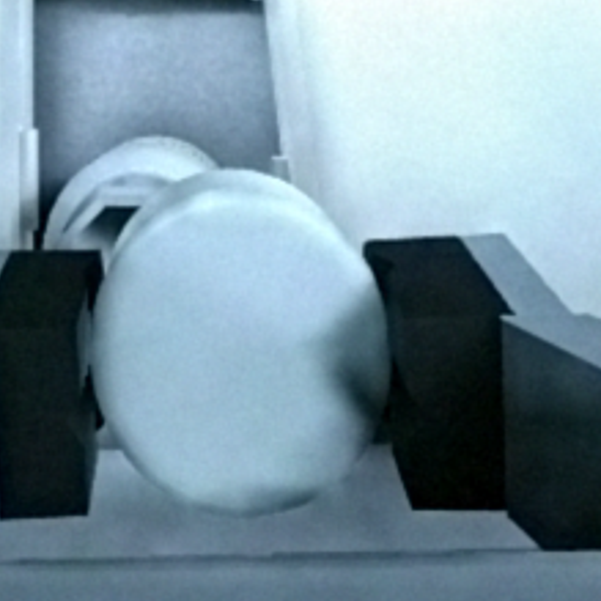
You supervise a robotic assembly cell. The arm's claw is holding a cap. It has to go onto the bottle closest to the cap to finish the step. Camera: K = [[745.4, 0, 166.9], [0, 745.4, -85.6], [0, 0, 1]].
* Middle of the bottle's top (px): [132, 281]
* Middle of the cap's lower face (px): [231, 302]
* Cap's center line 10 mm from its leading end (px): [237, 334]
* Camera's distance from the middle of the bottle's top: 11.5 cm

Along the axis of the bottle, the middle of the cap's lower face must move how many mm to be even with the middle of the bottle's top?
Hard to tell from nearly end-on: roughly 11 to 24 mm. A side view would settle it.
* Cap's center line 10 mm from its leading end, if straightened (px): [234, 329]
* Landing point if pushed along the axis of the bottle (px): [226, 268]

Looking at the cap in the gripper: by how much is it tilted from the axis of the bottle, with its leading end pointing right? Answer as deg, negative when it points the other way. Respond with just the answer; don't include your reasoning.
-2

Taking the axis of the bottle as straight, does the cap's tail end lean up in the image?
No

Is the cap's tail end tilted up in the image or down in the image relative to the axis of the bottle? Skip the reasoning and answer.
Down

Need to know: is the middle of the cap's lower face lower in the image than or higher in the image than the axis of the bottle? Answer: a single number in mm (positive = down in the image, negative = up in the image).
-1.9

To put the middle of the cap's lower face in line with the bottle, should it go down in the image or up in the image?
Down
